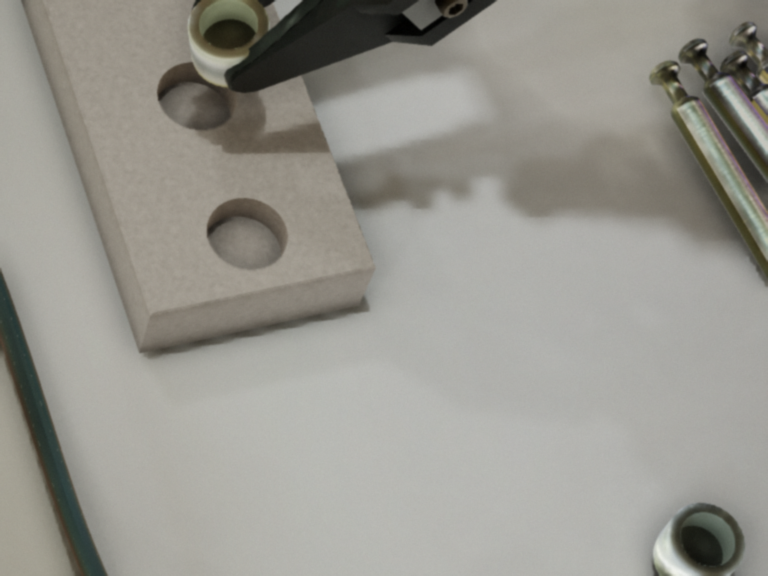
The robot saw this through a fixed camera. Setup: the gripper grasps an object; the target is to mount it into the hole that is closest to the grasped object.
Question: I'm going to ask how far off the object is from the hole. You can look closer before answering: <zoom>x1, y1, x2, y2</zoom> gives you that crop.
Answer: <zoom>80, 0, 290, 210</zoom>
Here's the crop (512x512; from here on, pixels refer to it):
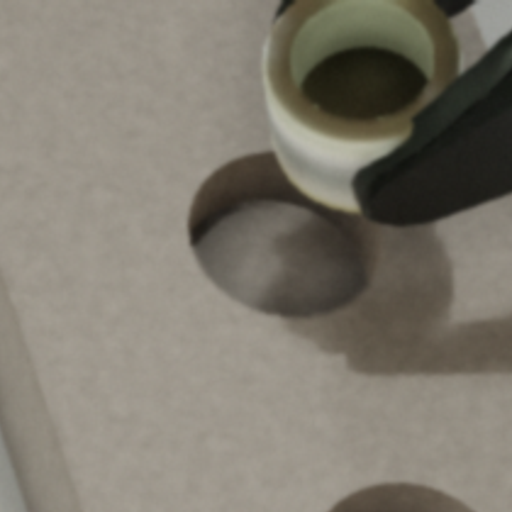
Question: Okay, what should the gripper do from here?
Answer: Swing the object's upper end 11° right and 4° farther from the camera, pivoting on its leading end. Shift the object 4.2 mm left and 1.0 mm farther from the camera. Then slide it straight in.
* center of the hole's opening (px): (285, 233)
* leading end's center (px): (368, 143)
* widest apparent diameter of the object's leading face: 187 px
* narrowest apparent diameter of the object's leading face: 158 px
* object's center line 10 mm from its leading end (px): (363, 71)
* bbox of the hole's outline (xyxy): [188, 151, 382, 316]
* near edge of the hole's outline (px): (262, 312)
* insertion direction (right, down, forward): [-0.22, 0.47, 0.85]
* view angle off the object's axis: 33°
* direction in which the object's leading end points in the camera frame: [-0.02, 0.45, 0.89]
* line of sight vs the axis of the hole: 34°
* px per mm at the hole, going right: 12.7
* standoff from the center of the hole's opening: 16.3 mm
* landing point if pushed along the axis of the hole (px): (334, 258)
